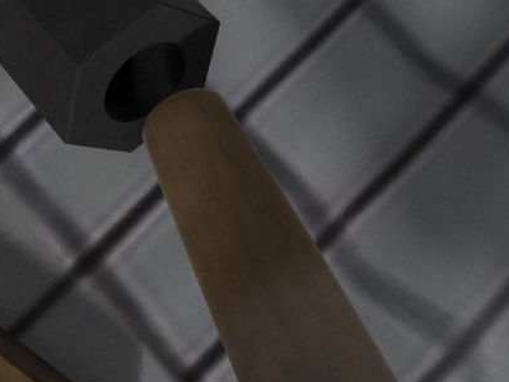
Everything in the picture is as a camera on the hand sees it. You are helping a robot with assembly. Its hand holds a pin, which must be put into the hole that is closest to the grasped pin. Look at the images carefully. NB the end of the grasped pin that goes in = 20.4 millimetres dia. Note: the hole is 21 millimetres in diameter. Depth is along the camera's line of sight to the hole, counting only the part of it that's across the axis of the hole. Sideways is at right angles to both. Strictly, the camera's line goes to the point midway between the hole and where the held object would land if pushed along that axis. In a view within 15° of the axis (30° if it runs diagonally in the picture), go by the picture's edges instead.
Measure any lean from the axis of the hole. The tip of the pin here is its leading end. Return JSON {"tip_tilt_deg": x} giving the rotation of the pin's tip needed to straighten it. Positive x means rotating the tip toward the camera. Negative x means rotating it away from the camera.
{"tip_tilt_deg": -2}
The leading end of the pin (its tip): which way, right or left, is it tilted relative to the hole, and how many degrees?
Right, 15°
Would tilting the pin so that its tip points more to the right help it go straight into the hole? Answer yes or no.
no
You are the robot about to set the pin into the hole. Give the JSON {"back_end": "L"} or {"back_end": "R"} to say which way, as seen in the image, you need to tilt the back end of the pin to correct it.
{"back_end": "R"}
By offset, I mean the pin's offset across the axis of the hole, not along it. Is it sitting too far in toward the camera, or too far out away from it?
Too far in toward the camera
